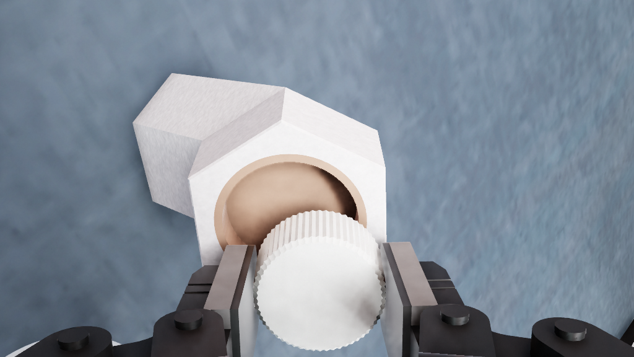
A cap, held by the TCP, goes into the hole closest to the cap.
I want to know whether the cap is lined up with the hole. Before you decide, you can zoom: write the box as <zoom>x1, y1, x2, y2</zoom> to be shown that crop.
<zoom>170, 67, 460, 357</zoom>
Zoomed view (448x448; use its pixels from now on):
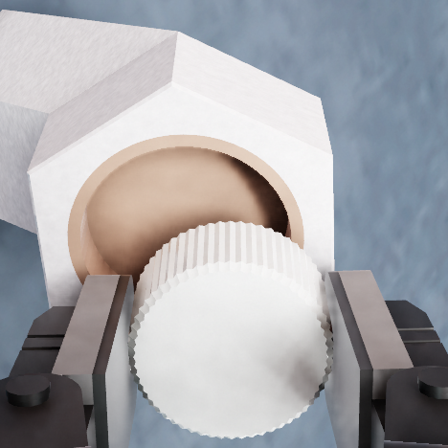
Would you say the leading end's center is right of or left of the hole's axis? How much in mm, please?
right, 7.4 mm
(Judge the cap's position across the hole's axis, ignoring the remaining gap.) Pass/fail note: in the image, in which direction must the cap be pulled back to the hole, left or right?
Left
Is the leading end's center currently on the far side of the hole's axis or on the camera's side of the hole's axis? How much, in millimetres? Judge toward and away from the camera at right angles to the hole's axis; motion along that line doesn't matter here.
far side, 10.8 mm
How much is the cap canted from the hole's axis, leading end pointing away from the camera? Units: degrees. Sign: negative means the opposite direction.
5
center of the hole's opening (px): (185, 241)
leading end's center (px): (230, 309)
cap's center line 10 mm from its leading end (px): (230, 342)
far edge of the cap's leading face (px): (227, 391)
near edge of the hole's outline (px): (187, 146)
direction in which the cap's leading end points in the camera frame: [0.00, -0.38, 0.93]
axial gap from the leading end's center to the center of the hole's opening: 2.3 mm
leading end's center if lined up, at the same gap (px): (185, 249)
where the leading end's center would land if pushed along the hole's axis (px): (230, 301)
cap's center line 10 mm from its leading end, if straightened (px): (231, 347)
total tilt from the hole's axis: 5 degrees
